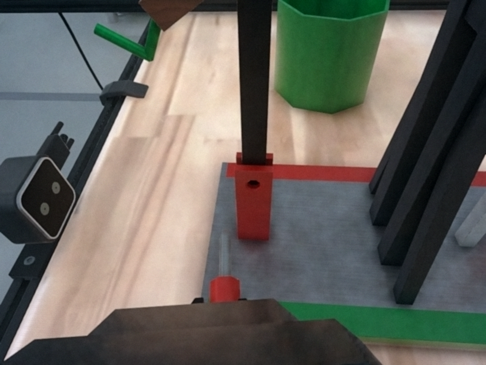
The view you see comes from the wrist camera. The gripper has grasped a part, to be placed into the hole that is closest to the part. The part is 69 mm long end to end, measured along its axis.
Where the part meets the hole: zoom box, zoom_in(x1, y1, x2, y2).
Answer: zoom_in(160, 150, 290, 280)
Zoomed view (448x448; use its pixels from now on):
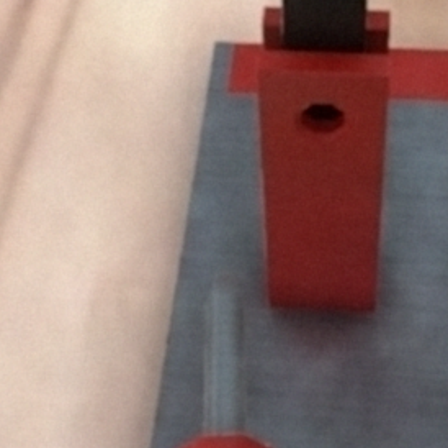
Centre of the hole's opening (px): (322, 122)
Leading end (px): (225, 274)
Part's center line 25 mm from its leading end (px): (225, 410)
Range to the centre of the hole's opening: 20.7 cm
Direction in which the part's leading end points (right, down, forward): [-0.04, -0.69, 0.72]
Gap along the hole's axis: 28.3 mm
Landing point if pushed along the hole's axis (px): (242, 140)

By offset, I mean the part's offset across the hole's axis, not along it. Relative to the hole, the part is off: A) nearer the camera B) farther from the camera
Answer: B

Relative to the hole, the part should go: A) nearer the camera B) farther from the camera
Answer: A

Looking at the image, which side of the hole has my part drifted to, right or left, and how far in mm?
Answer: Left, 13.5 mm

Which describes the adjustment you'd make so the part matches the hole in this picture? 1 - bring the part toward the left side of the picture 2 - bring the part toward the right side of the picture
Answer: 2

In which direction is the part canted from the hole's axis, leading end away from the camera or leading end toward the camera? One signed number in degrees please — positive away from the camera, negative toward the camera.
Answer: 4
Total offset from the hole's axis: 15.0 mm
